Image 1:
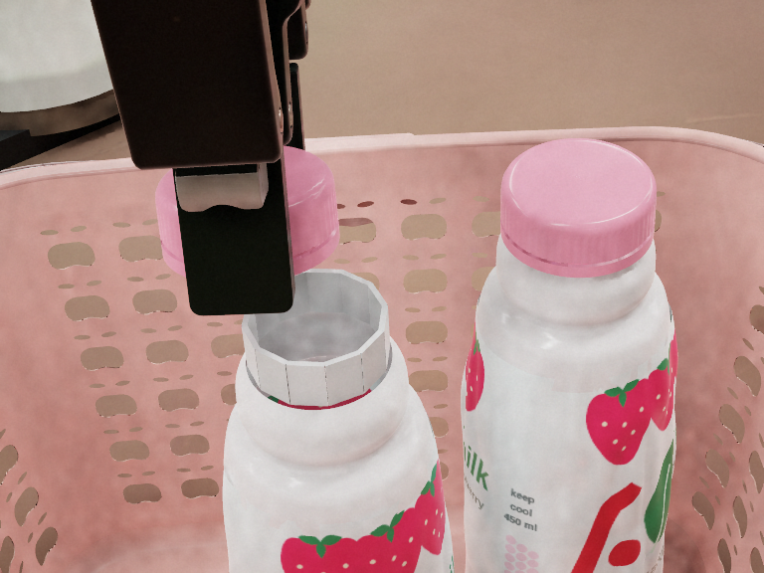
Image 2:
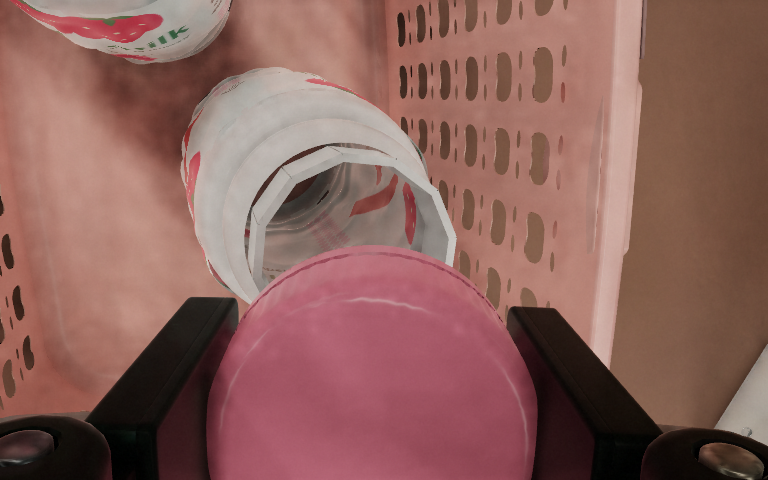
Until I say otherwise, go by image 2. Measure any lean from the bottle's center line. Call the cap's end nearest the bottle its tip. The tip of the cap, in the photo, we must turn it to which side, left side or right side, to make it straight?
left

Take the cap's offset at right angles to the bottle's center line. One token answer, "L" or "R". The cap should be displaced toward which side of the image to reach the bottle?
R

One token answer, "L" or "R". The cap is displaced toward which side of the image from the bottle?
L

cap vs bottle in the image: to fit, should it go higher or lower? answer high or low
high

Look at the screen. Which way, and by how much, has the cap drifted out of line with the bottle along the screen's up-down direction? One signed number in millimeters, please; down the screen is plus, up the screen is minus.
+12.7 mm
